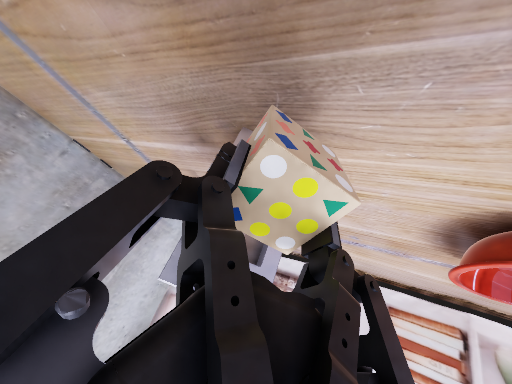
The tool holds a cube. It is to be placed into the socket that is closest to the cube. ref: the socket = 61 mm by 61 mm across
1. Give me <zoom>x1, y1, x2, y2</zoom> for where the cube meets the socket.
<zoom>150, 110, 360, 320</zoom>
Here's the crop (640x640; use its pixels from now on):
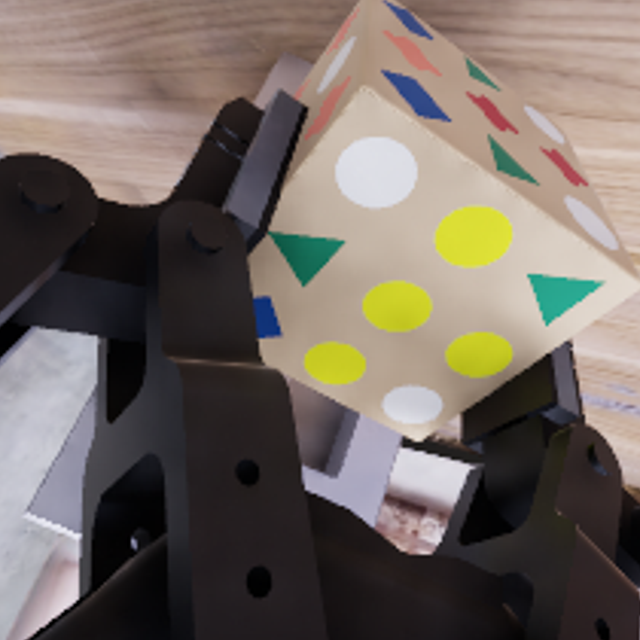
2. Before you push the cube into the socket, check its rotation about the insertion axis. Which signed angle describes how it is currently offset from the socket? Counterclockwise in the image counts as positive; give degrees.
+4°
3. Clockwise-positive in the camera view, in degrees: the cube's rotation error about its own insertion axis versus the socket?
-4°
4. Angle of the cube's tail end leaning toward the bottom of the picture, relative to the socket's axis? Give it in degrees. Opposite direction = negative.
-22
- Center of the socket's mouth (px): (281, 342)
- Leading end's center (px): (320, 294)
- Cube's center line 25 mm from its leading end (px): (386, 225)
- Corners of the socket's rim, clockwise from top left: (232, 221), (399, 298), (337, 480), (142, 395)
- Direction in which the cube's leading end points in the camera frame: [-0.56, 0.63, 0.54]
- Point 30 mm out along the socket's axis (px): (301, 316)
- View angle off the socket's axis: 16°
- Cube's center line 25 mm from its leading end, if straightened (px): (349, 255)
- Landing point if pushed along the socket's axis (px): (284, 342)
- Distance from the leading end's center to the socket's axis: 1 mm
